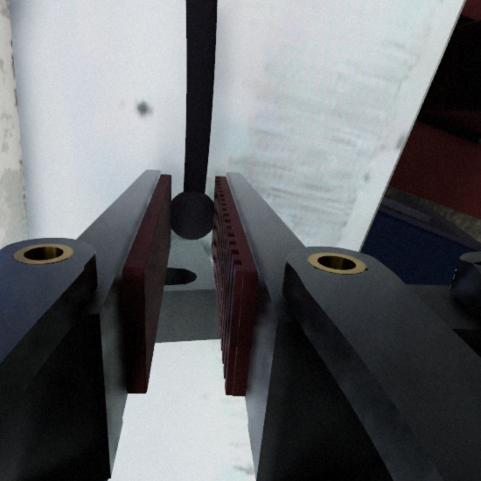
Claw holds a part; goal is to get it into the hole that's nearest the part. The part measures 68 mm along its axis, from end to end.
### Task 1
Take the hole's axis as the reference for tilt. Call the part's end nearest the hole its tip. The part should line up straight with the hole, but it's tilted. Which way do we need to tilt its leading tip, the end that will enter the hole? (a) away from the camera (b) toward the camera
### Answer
a

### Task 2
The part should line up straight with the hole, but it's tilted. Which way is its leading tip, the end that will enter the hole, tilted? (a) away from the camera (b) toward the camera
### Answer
b

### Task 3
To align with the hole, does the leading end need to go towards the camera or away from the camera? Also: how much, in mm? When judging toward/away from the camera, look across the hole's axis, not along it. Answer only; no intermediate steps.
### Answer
Away, 6.1 mm

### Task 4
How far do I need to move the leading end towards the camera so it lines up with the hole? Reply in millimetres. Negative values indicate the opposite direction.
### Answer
-6.1

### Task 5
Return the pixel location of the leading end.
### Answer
(191, 239)

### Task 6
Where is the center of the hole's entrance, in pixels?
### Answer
(167, 276)

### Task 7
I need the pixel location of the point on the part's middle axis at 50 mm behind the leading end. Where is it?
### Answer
(196, 48)

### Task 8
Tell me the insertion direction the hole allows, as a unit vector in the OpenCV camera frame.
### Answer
[-0.03, 0.92, 0.39]

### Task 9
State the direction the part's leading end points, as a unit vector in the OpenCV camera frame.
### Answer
[-0.03, 0.93, 0.35]

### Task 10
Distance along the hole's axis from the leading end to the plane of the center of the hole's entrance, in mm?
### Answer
14.1 mm

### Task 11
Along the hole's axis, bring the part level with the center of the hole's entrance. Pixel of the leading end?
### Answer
(190, 283)
